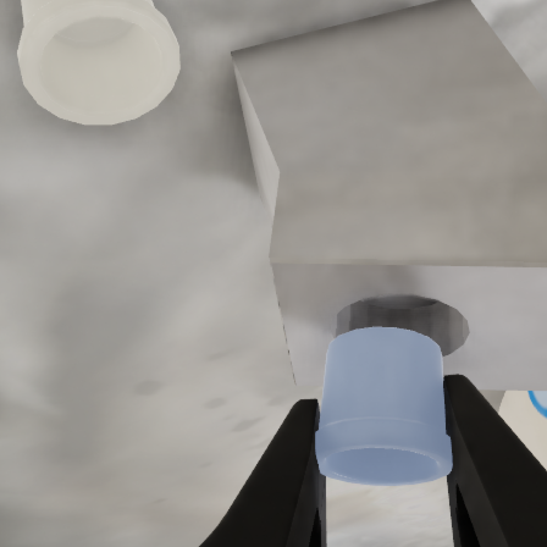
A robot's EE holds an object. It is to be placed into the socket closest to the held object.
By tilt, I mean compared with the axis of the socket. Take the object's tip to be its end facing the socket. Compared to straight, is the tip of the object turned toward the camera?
Yes

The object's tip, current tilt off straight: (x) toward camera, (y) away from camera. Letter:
x
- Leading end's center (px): x=384, y=350
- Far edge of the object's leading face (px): x=384, y=373
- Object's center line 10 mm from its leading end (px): x=382, y=416
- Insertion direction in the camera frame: [0.03, -0.81, 0.59]
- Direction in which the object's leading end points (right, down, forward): [0.03, -0.84, 0.54]
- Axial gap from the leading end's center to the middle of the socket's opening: 3.3 mm
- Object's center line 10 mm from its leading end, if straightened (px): x=382, y=414
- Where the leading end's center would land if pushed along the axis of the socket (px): x=384, y=331
